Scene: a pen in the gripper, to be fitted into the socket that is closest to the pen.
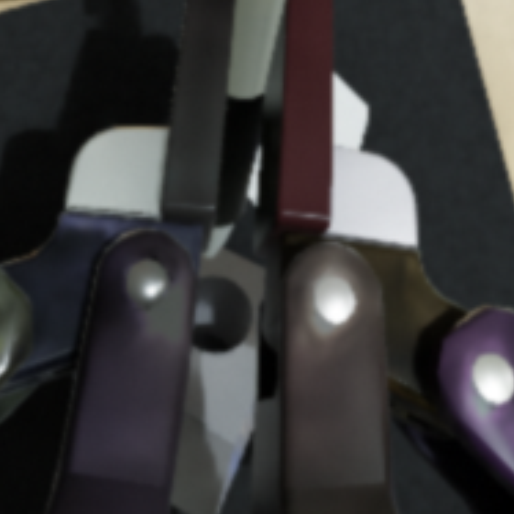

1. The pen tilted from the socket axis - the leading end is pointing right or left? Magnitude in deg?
0°

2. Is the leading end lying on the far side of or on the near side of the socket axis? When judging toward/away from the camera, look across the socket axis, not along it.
Far side

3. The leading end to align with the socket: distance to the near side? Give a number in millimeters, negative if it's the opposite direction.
3.3

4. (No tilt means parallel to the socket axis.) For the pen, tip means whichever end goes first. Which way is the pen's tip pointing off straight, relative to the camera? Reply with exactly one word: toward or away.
away

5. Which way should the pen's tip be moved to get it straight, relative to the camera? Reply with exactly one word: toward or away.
toward

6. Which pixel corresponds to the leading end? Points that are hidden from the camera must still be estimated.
(208, 248)

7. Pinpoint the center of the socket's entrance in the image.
(214, 313)

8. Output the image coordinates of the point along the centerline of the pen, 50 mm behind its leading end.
(237, 95)

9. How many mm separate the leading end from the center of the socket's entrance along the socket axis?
16.2 mm

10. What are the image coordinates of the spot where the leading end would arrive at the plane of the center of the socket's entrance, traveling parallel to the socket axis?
(200, 294)
